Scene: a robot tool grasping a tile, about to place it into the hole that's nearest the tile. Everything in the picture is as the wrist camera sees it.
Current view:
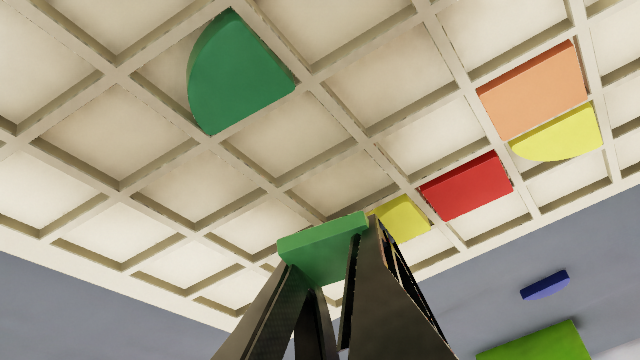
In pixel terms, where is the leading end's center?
(333, 245)

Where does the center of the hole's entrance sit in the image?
(344, 190)

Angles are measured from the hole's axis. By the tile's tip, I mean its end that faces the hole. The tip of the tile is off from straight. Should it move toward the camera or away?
toward

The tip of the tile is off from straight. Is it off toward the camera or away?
away

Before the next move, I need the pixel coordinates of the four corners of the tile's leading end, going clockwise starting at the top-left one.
(274, 239), (362, 208), (387, 250), (308, 276)

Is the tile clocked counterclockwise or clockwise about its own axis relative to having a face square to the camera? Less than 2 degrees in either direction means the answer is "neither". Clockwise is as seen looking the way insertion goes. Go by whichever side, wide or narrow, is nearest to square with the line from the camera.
counterclockwise

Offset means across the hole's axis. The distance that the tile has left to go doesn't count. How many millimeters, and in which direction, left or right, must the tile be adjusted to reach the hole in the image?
7.4 mm, right

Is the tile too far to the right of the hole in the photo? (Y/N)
N

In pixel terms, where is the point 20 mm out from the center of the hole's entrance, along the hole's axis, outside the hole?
(362, 248)

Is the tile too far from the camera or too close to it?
Too far from the camera, by 1.5 mm.

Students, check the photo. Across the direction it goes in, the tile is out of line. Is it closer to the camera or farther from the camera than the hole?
Farther

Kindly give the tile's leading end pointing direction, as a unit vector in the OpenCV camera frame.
[-0.16, -0.78, 0.61]

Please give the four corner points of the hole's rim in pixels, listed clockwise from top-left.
(283, 192), (363, 149), (401, 189), (328, 225)

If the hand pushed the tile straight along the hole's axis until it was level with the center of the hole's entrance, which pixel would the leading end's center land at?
(321, 200)

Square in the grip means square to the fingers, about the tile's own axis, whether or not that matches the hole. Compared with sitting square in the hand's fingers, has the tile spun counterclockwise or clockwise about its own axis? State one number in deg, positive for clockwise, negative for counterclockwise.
9

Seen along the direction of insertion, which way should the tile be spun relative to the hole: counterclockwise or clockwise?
It should be spun counterclockwise.

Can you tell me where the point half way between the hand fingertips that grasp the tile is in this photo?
(343, 254)

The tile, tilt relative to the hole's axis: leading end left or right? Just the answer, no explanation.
right

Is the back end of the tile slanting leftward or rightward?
It slants leftward.

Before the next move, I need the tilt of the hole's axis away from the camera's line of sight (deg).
56 degrees
